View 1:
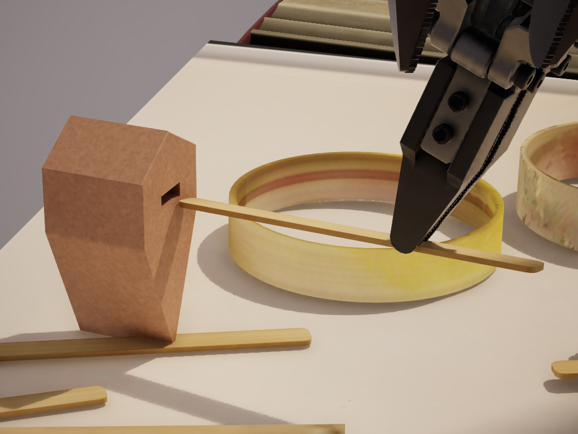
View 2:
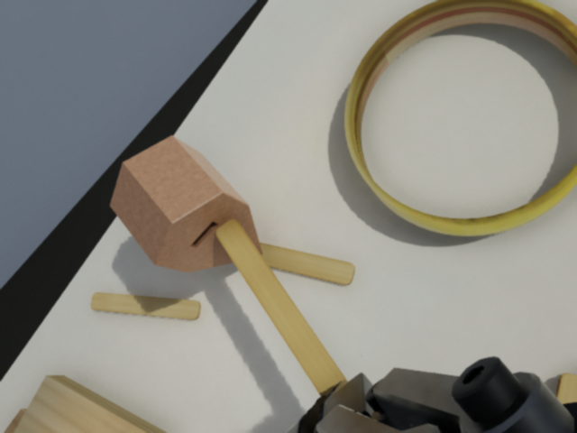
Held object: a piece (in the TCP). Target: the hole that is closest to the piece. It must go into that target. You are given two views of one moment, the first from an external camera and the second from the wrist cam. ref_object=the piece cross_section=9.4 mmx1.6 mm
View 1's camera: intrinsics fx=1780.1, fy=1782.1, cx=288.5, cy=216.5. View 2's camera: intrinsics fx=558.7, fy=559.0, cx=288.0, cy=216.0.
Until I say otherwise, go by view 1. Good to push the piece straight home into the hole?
No. Tilt the piece's tail end 6.4° away from the viewer, pivoting on its leading end. Turn it 13.0° anticlockwise, as seen from its tail end. Move the piece 8 mm toward the viewer. Then slide it straight in.
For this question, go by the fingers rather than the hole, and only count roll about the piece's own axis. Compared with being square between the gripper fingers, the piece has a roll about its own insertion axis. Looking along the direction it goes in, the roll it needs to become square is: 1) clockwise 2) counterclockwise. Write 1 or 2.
2
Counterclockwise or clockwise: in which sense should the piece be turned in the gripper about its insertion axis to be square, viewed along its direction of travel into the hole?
Counterclockwise
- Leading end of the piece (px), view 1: (184, 201)
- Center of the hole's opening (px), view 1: (170, 196)
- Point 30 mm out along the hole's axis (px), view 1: (264, 212)
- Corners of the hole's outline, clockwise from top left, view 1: (161, 196), (179, 182), (180, 195), (161, 210)
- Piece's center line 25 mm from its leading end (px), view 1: (256, 215)
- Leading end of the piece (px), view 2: (224, 224)
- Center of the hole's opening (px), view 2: (204, 235)
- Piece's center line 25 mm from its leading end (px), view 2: (259, 277)
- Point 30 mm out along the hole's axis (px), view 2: (254, 294)
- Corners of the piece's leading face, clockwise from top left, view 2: (214, 231), (233, 216), (235, 218), (215, 232)
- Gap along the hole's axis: 1 mm
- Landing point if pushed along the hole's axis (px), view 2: (223, 223)
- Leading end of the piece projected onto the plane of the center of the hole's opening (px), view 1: (181, 201)
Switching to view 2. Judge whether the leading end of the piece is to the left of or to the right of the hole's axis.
Right
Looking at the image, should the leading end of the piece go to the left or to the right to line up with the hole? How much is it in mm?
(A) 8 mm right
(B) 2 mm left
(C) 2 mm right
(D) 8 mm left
D
